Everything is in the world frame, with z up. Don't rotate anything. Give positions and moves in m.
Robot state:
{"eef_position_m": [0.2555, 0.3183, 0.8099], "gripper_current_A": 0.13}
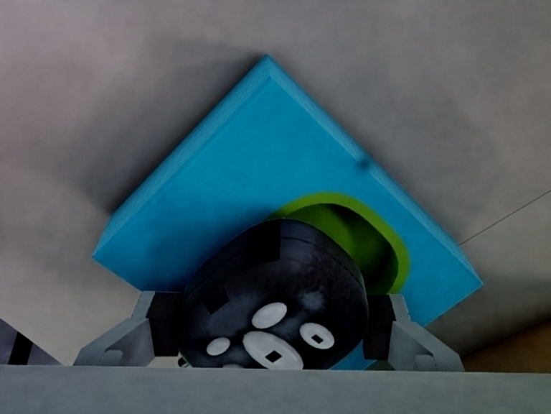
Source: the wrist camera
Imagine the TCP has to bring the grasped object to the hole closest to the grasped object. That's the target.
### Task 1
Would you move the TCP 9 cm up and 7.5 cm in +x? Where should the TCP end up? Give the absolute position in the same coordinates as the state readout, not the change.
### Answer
[0.3305, 0.3183, 0.8999]
